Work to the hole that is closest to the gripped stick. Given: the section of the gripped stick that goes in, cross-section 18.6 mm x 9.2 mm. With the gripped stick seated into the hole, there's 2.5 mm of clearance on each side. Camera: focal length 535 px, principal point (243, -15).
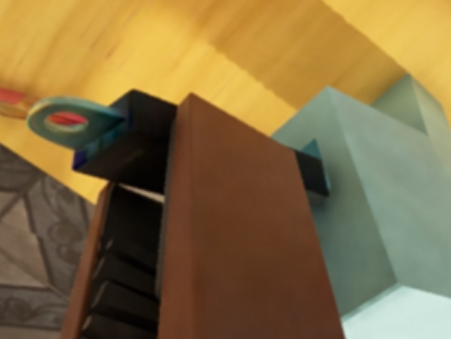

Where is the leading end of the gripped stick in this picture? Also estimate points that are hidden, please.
(300, 194)

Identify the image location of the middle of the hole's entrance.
(290, 187)

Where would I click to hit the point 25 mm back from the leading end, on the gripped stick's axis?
(220, 167)

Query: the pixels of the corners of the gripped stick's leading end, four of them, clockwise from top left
(272, 191), (323, 160), (331, 197), (277, 227)

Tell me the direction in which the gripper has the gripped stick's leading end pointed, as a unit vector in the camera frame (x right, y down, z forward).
[0.75, 0.43, 0.50]

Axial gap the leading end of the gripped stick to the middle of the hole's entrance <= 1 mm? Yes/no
Yes

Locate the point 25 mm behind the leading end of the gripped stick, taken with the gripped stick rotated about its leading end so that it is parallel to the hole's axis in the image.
(218, 165)

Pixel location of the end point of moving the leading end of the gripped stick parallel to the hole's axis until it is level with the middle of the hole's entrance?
(301, 194)

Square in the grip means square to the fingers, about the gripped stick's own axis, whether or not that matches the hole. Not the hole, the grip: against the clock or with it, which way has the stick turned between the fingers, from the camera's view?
with

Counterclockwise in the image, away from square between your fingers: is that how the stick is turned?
No

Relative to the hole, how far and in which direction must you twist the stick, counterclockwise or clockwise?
Twist it 7° counterclockwise.

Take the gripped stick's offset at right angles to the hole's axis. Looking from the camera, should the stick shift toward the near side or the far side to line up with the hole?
Far side

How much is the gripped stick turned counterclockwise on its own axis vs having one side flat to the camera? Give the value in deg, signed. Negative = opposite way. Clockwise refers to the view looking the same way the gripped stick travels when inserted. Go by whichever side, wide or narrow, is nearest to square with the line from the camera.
36

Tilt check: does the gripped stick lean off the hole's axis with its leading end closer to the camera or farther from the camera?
Farther

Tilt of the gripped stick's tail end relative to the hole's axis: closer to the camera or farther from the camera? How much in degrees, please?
2° closer
